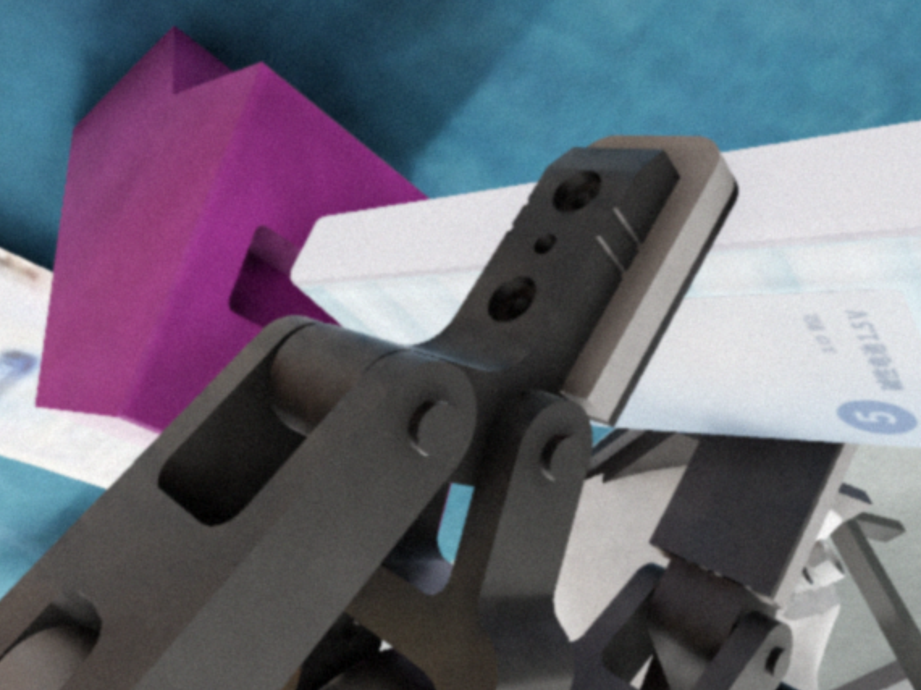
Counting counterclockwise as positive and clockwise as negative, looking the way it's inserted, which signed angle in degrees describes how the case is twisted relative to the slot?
-9°

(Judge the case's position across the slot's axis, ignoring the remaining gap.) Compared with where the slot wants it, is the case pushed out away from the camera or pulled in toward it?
Pulled in

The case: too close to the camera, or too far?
Too close

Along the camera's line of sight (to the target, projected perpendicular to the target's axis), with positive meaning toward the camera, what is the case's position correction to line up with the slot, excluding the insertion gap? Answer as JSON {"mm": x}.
{"mm": -3.8}
